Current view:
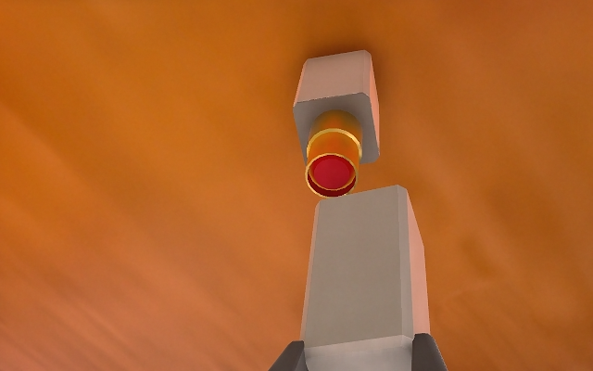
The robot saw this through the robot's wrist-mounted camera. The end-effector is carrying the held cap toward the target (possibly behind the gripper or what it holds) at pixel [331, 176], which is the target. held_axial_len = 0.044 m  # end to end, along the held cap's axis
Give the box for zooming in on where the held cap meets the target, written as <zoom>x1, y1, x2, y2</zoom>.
<zoom>240, 91, 520, 371</zoom>
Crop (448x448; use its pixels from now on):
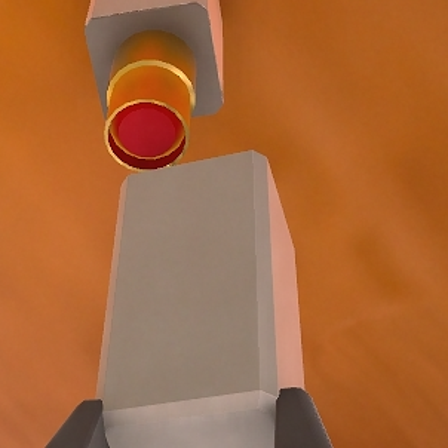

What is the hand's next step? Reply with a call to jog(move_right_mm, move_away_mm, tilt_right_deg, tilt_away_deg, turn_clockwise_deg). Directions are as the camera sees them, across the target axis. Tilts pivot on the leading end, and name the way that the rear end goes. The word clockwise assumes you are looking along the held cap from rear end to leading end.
jog(-10.1, -5.7, 0, -6, 0)

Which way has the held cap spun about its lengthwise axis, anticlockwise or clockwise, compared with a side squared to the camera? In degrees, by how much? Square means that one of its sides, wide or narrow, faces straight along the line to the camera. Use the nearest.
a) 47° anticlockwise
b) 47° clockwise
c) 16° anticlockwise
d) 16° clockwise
c
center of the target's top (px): (146,136)
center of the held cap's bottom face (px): (208,218)
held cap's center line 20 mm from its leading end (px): (207,318)

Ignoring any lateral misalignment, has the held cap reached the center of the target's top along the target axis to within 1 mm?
no
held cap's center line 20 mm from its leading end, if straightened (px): (207,305)
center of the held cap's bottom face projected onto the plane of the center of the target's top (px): (209,172)
